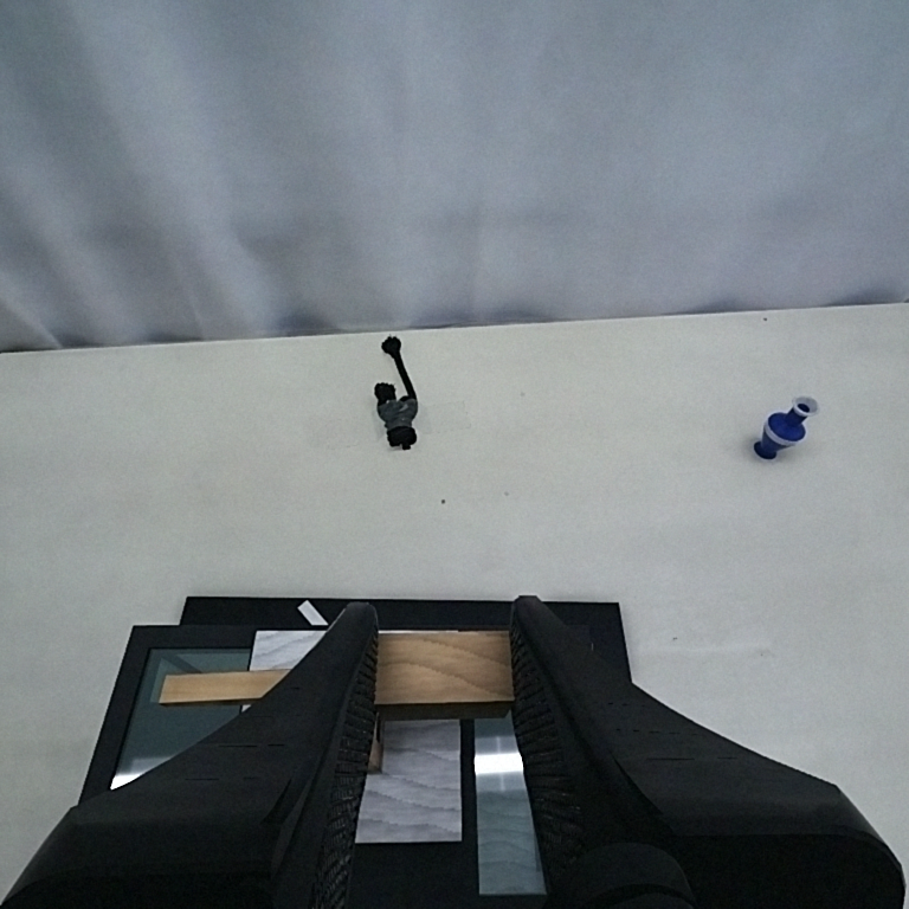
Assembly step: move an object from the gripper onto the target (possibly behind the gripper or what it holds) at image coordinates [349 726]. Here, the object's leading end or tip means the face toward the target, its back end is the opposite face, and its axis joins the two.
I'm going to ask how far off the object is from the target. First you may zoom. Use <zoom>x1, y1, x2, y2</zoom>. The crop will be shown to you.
<zoom>70, 439, 540, 909</zoom>
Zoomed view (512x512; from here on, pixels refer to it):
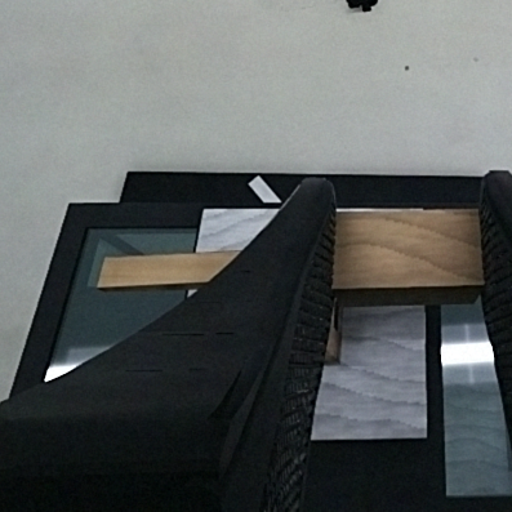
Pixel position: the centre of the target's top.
(305, 313)
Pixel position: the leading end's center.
(292, 272)
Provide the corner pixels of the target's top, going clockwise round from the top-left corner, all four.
(202, 207), (424, 207), (428, 440), (157, 444)
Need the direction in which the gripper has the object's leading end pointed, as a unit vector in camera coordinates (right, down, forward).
[-0.03, 0.58, 0.82]
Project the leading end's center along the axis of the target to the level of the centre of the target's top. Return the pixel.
(309, 297)
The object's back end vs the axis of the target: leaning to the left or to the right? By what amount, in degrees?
0.7° left
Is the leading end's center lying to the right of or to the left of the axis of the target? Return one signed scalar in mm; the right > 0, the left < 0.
+0.6
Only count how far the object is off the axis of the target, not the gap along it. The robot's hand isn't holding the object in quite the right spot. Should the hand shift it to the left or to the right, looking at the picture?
It should shift it to the left.
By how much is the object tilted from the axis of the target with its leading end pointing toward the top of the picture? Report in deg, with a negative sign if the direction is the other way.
-1.6
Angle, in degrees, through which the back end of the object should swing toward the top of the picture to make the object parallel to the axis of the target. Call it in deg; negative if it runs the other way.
-1.6
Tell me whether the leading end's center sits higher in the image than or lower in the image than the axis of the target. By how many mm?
3.7 mm higher
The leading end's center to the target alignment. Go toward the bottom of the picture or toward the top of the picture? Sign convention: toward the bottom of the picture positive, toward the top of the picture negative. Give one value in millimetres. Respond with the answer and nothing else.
+3.7
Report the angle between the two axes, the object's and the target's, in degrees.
1.7
